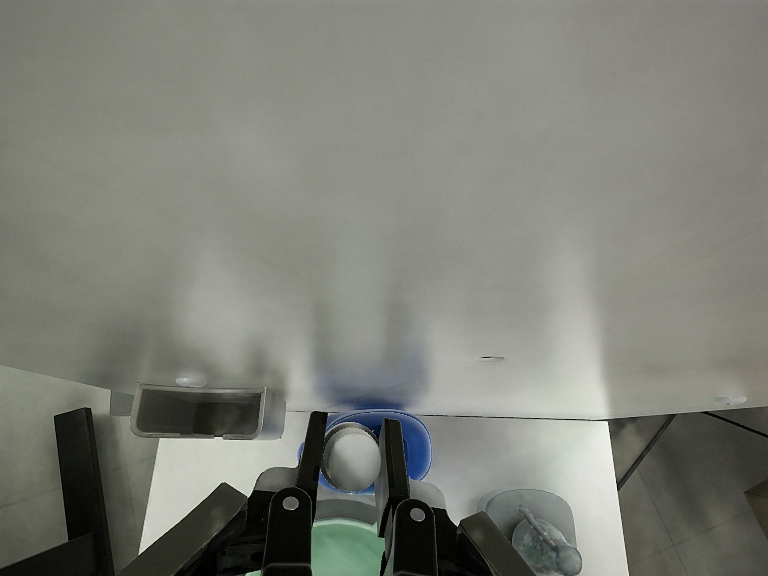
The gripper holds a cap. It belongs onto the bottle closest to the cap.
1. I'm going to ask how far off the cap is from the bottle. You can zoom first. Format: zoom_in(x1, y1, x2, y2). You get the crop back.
zoom_in(240, 310, 450, 520)
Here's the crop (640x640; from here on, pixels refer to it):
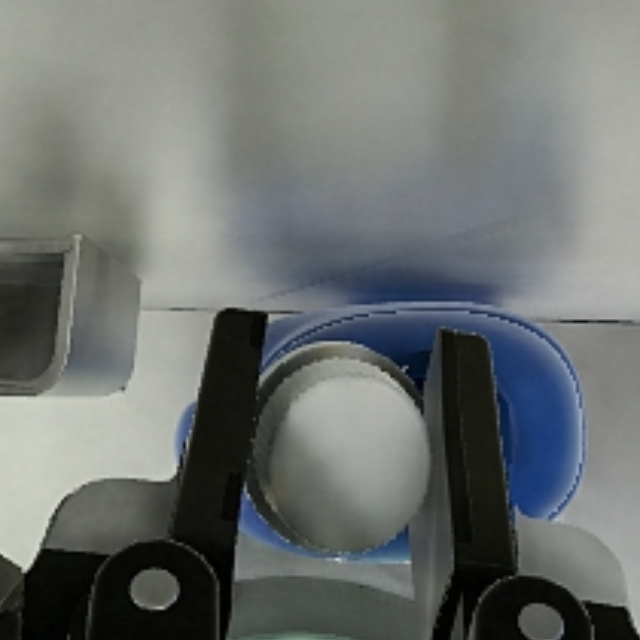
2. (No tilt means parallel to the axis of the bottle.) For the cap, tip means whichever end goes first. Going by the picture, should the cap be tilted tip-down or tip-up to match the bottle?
tip-down
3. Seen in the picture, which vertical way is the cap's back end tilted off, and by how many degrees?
Down, 3°
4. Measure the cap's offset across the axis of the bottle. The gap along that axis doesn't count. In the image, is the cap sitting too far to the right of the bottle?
No
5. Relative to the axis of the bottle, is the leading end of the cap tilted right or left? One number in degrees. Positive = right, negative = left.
-4
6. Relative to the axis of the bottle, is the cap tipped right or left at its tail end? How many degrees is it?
right, 4 degrees
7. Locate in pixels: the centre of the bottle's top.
(441, 437)
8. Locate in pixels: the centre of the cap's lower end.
(331, 441)
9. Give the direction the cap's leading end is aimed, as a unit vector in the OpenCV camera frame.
[-0.16, 0.27, 0.95]
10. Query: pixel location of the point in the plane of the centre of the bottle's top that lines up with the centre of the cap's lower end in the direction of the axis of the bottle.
(331, 441)
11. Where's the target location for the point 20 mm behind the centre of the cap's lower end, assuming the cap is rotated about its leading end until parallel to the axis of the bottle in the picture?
(335, 446)
